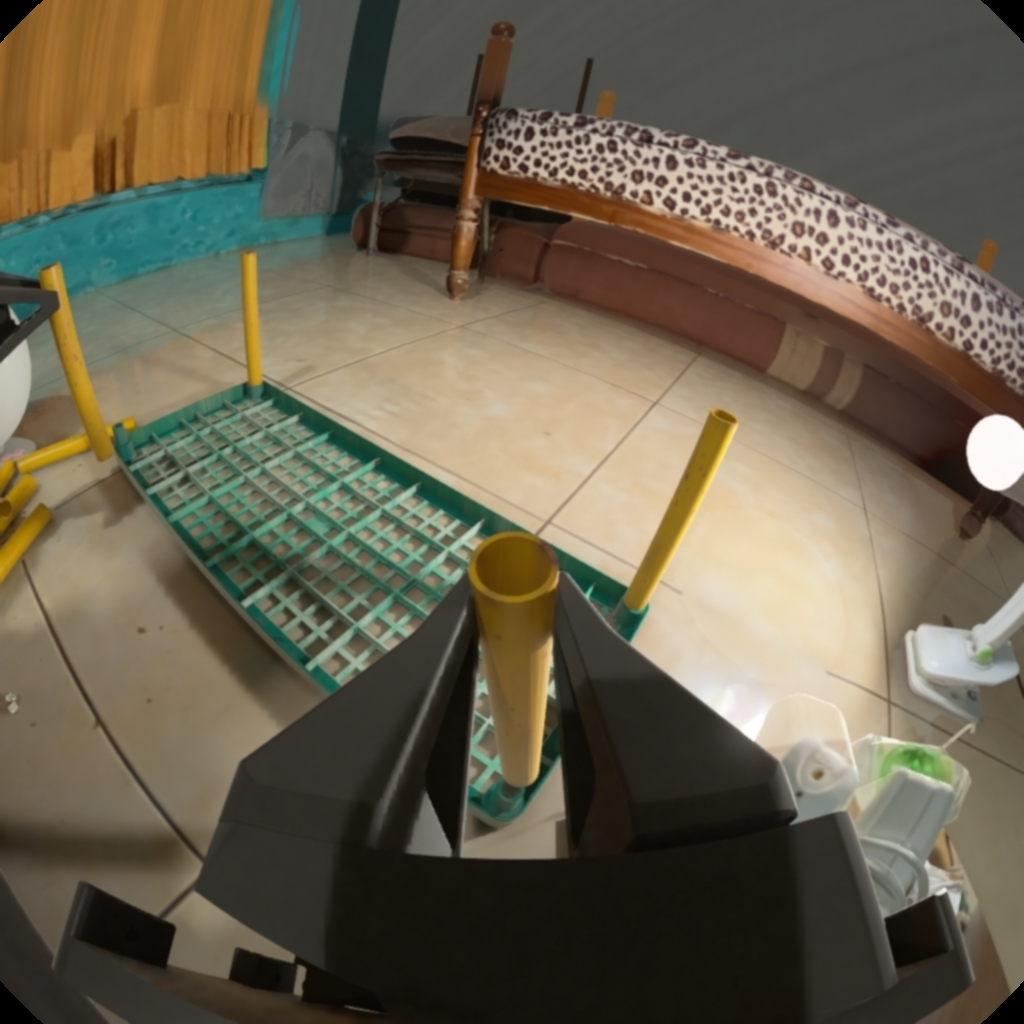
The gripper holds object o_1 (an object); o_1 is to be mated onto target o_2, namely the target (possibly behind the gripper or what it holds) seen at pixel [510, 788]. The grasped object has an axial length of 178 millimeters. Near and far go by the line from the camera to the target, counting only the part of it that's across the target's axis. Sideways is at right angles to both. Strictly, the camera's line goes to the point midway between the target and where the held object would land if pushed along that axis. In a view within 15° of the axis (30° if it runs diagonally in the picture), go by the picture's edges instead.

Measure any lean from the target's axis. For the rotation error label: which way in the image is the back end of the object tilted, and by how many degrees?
Left, 7°
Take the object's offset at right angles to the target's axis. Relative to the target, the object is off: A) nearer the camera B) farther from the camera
B
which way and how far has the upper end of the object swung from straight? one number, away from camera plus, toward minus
-10°
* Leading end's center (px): (520, 770)
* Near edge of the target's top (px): (503, 800)
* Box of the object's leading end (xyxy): [501, 753, 538, 787]
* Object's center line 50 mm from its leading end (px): (519, 743)
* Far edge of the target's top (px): (517, 777)
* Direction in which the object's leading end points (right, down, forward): [0.02, 0.71, 0.71]
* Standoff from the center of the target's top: 11.5 mm
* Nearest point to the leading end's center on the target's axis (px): (514, 782)
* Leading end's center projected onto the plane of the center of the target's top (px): (516, 776)
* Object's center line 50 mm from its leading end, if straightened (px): (541, 734)
